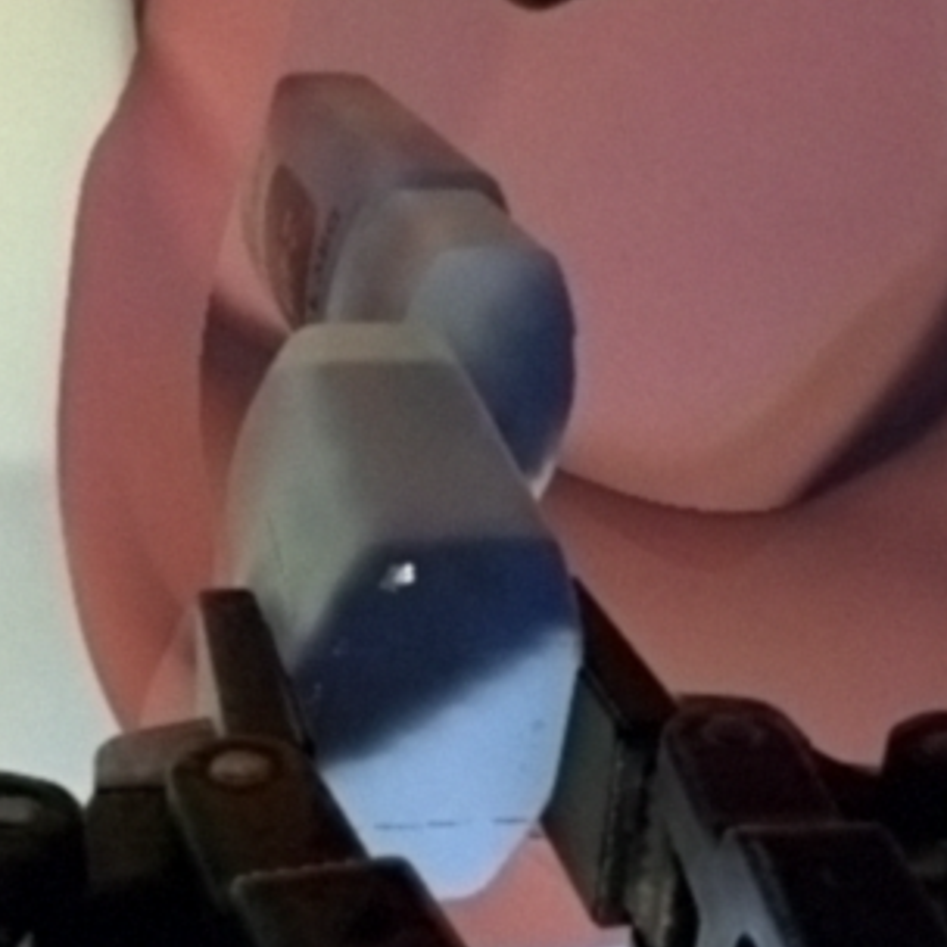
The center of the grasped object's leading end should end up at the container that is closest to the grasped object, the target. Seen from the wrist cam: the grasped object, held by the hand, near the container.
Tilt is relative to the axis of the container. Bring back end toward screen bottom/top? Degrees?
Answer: Toward screen top, 5°

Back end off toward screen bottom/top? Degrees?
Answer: Toward screen bottom, 5°

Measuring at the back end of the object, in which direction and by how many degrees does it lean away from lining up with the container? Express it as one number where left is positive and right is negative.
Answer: +2°

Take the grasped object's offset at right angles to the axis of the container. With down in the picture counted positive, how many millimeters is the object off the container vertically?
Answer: 5.5 mm
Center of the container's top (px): (481, 398)
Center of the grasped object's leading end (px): (350, 497)
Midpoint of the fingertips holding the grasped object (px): (382, 667)
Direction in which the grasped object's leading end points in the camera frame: [-0.04, -0.49, 0.87]

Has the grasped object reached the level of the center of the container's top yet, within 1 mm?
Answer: No
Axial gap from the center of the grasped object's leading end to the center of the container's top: 15.3 mm
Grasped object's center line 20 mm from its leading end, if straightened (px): (391, 580)
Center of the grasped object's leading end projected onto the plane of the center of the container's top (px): (323, 443)
